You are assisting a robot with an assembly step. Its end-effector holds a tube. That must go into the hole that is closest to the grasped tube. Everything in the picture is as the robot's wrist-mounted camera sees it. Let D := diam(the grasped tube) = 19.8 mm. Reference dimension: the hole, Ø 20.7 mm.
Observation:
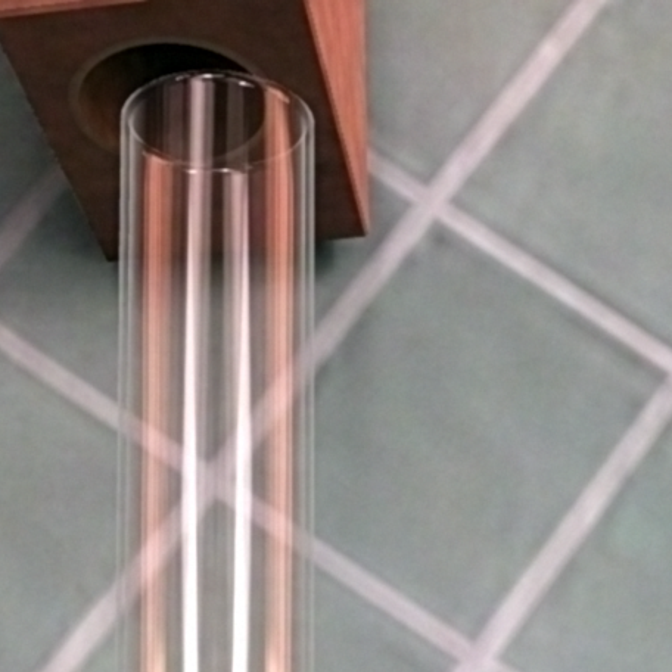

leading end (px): (218, 119)
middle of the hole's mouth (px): (173, 105)
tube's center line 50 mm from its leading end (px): (215, 590)
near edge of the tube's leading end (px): (219, 67)
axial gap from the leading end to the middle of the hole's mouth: 10.5 mm
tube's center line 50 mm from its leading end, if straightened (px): (218, 569)
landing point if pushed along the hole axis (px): (217, 31)
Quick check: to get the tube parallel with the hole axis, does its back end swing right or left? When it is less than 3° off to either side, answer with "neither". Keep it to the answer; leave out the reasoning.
neither
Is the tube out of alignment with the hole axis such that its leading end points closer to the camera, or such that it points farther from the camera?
closer
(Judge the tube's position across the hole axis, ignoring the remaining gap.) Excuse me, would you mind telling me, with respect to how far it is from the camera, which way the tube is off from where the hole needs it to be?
Too near the camera
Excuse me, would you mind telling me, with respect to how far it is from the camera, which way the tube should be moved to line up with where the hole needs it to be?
Farther from the camera
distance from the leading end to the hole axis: 13.3 mm
